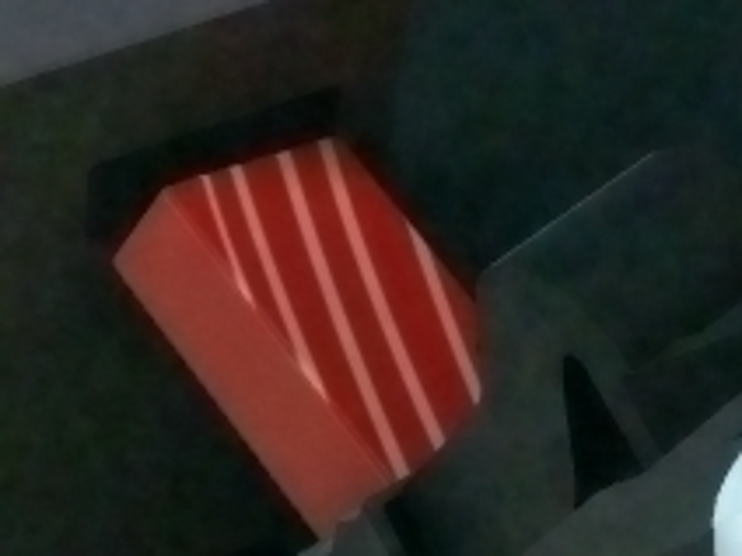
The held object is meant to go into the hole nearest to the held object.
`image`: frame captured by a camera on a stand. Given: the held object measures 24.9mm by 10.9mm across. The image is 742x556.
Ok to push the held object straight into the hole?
No. Swing the held object's tail end 10 deg left and 10 deg towards the camera, pivoting on its leading end. Twist it 27 deg counterclockwise, as seen from its tail end. Then slide it straight in.
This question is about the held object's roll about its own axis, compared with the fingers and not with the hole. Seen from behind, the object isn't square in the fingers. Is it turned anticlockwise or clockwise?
clockwise
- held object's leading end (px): [225, 194]
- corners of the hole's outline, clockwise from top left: [88, 167], [342, 82], [332, 155], [85, 240]
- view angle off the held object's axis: 70 deg
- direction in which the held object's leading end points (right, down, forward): [-0.61, -0.66, 0.44]
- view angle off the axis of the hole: 59 deg
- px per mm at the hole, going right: 10.8
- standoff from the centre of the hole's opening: 3.8 mm
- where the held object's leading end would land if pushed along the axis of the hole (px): [209, 162]
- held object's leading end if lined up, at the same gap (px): [230, 192]
